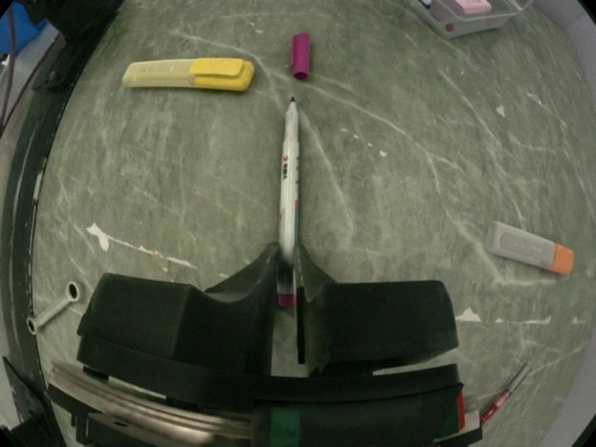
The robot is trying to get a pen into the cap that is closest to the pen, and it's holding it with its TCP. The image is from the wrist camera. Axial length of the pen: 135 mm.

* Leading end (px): [292, 96]
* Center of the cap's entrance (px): [300, 76]
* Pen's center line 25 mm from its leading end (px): [291, 128]
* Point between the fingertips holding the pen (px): [287, 240]
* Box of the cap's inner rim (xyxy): [294, 72, 307, 79]
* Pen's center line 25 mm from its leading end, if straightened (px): [291, 128]
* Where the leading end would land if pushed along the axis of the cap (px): [293, 76]
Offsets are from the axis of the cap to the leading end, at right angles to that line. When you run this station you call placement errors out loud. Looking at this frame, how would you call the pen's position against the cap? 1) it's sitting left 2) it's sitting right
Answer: 1
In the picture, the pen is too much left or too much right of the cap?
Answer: Too much left
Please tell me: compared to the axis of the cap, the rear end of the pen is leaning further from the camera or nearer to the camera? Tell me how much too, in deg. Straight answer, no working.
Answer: 1 degree nearer
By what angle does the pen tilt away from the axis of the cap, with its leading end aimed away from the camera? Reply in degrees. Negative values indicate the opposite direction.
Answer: 1
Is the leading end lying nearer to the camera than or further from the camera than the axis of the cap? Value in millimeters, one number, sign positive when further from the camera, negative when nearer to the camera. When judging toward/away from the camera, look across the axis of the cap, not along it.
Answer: 1
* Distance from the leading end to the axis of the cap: 5 mm
